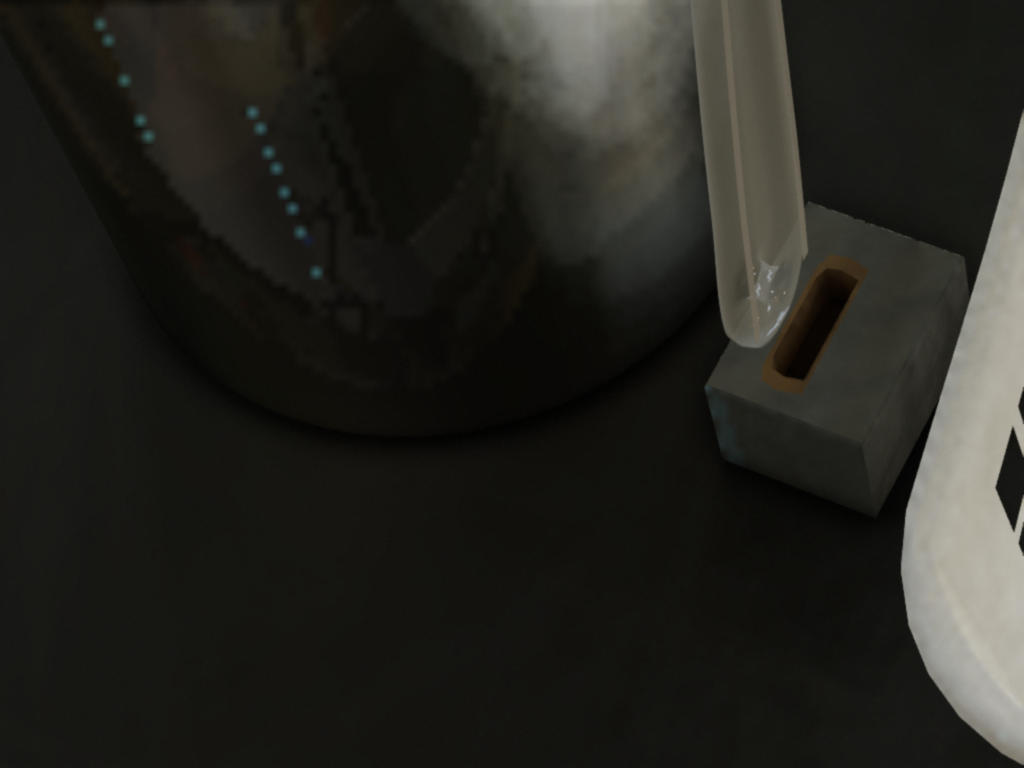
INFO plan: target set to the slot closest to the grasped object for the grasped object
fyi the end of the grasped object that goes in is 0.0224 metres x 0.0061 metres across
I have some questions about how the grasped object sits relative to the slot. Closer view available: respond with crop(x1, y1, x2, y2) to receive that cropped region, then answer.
crop(450, 50, 1020, 620)
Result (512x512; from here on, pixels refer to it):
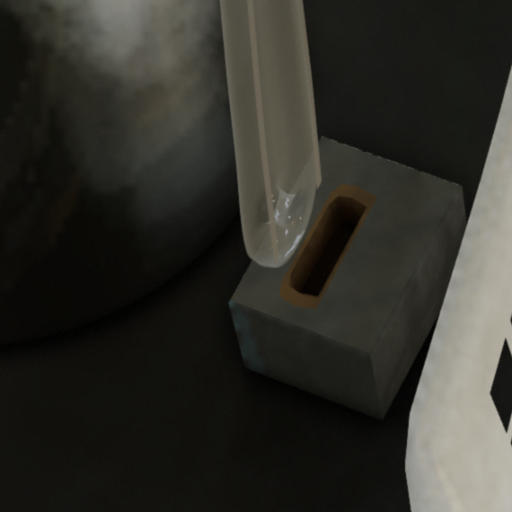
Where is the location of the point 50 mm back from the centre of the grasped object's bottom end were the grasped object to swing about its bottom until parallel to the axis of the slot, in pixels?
[254, 102]
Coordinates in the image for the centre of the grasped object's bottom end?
[286, 246]
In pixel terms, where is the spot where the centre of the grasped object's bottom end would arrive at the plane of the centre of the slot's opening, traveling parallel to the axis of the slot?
[298, 303]
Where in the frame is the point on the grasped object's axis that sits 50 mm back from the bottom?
[270, 84]
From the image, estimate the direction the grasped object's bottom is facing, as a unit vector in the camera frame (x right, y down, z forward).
[0.11, 0.56, 0.82]
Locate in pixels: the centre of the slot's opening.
[326, 245]
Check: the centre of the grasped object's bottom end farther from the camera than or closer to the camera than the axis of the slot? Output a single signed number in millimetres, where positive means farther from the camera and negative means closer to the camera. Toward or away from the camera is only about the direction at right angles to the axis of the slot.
-12
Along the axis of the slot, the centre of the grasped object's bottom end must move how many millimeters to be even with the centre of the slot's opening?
22 mm
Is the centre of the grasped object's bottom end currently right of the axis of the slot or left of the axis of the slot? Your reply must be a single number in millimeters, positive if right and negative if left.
-8
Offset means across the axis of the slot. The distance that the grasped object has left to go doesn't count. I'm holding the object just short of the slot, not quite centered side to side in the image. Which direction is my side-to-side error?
Leftward.
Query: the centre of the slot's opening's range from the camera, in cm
67.7 cm
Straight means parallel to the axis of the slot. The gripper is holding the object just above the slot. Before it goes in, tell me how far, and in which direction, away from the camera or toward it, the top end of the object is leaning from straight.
4 degrees, away from the camera
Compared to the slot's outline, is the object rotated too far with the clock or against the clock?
against
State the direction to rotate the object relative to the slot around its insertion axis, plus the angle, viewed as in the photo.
clockwise, 2°
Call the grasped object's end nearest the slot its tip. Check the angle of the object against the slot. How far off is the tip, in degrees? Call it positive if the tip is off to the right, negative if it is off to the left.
-4°
